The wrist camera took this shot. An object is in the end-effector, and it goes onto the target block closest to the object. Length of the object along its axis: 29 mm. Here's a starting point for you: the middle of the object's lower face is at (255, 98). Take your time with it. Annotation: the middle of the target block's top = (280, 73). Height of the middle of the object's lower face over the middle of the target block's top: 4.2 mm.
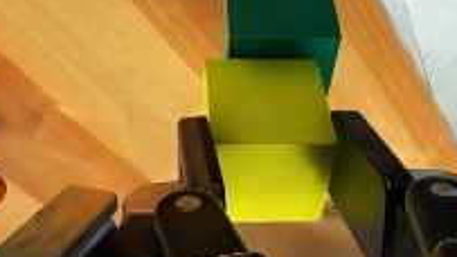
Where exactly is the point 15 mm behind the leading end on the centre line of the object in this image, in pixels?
(262, 140)

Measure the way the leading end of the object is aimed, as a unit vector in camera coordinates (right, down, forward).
[-0.03, -0.60, 0.80]

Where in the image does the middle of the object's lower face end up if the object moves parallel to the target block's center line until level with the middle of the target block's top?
(254, 86)

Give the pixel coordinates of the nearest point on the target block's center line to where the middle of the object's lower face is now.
(281, 86)

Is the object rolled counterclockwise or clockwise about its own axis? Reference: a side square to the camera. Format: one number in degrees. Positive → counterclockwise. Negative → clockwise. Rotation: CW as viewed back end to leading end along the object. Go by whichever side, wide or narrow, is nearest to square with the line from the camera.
-11

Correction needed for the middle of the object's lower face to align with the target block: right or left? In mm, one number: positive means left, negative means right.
-7.2

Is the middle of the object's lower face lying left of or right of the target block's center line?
Left

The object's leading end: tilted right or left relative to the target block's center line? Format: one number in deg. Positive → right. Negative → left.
-3

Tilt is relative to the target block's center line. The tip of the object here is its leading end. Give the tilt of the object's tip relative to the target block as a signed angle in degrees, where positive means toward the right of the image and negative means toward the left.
-3°

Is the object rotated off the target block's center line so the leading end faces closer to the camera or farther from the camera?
Farther

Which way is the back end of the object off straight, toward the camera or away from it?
Toward the camera, by 9°.

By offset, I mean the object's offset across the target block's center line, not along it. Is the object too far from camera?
Yes

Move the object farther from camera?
No
